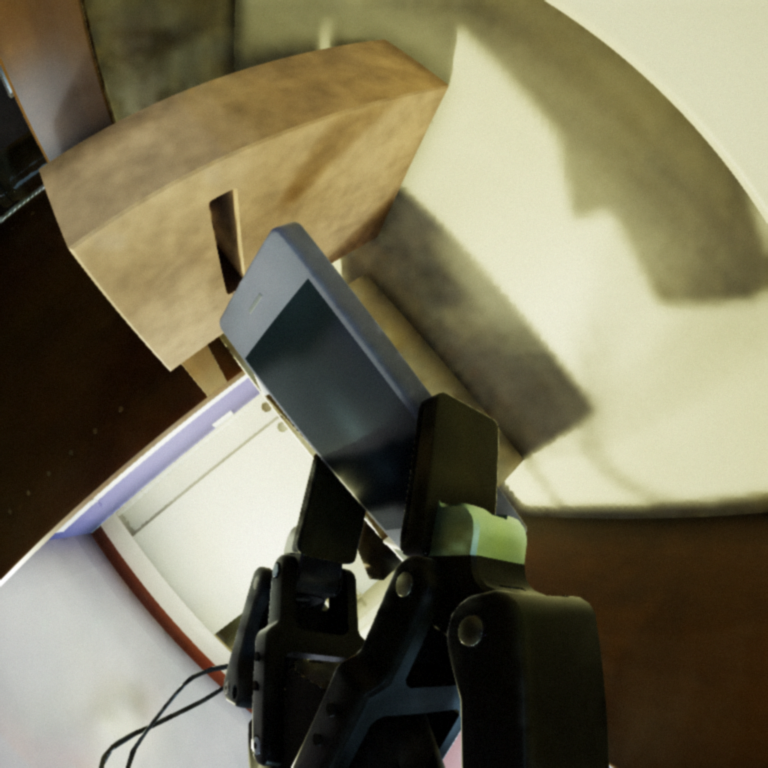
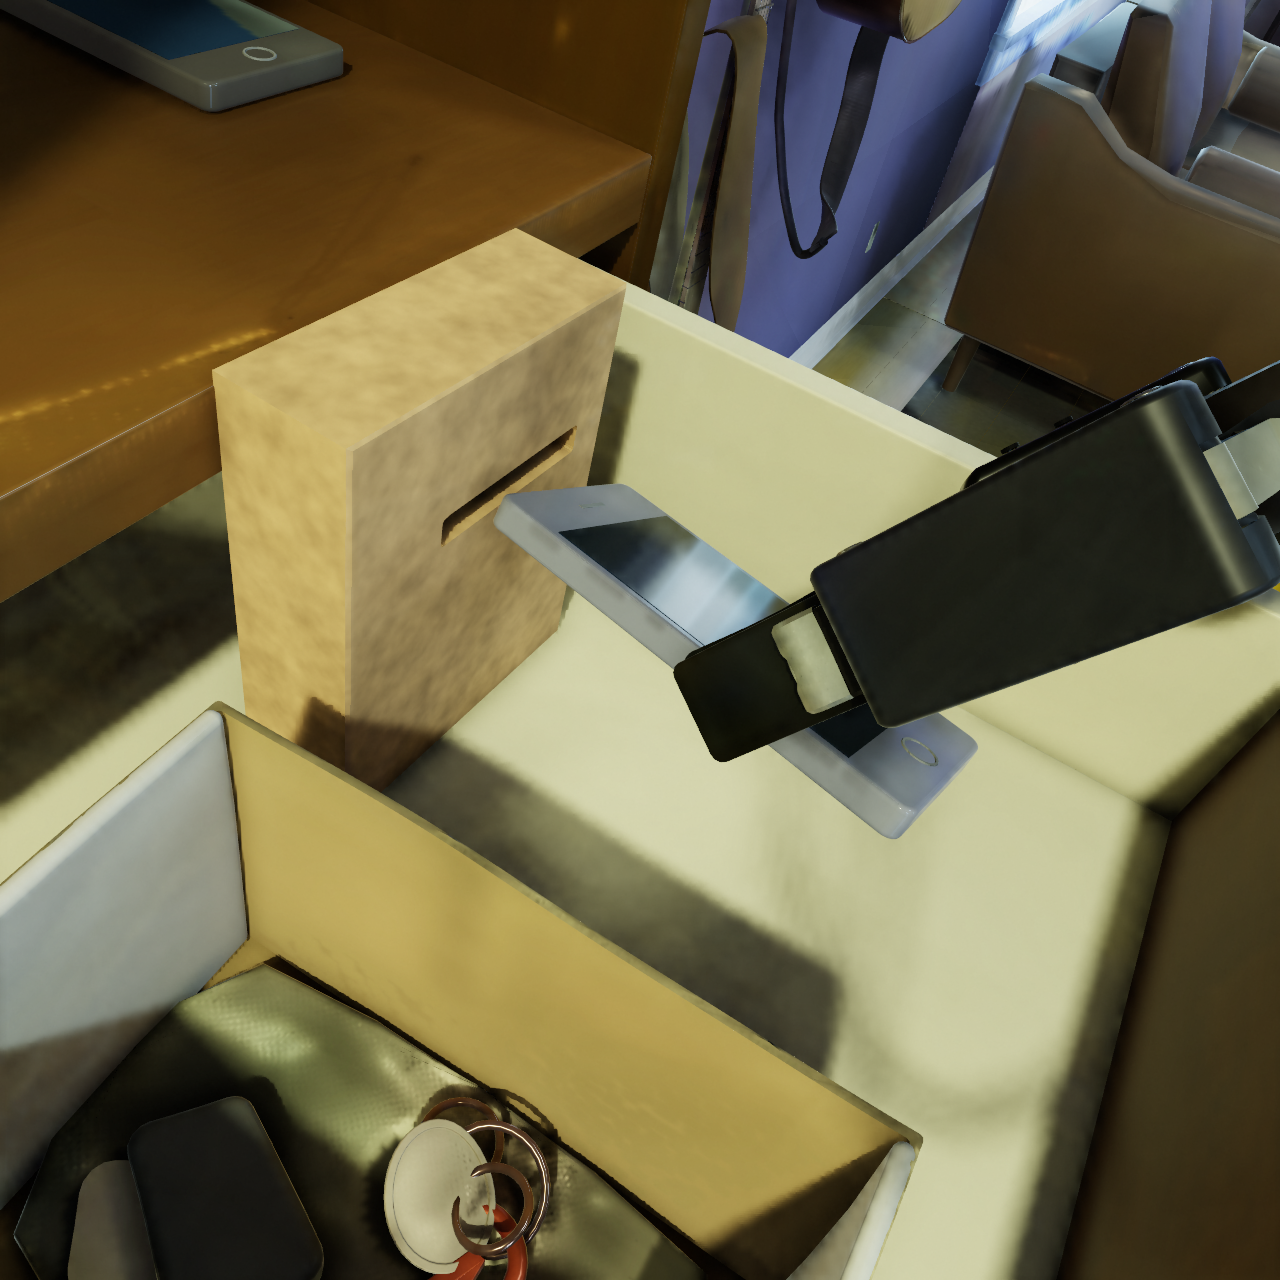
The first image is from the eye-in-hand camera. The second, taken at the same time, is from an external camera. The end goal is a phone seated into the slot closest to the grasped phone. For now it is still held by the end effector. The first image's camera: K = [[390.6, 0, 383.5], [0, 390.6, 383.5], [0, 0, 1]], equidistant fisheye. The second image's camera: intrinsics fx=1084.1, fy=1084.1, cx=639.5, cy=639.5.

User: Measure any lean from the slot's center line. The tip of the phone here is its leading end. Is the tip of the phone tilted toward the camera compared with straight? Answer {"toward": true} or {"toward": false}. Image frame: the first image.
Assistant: {"toward": true}
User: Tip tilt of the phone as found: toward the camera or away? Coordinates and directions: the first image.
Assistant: As found, the tip is tilted 8.8° toward the camera.
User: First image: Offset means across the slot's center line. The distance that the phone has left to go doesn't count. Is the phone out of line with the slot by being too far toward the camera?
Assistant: Yes
